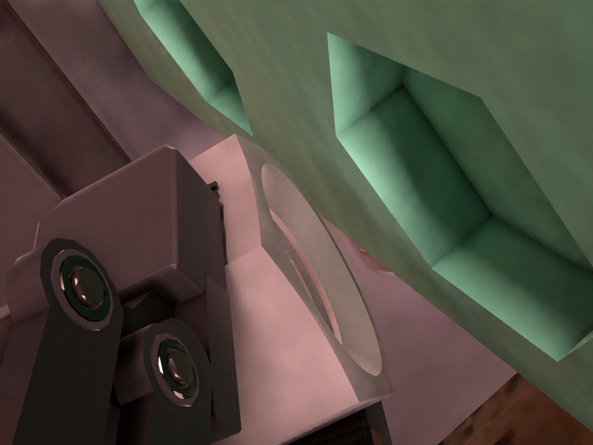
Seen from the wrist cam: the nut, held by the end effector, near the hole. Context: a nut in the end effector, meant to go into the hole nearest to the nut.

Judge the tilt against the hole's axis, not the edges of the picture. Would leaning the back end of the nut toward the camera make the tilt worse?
No
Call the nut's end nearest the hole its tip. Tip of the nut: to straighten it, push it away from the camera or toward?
Away
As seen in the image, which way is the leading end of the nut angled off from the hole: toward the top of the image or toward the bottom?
bottom
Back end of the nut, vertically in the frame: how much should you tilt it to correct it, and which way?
12°, down
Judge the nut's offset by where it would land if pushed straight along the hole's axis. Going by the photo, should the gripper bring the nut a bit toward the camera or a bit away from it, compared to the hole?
A bit toward the camera, 12.9 mm.
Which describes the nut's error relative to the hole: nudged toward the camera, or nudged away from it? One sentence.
It's nudged away from the camera.
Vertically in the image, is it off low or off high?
High
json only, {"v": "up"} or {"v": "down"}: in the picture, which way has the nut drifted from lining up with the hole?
{"v": "up"}
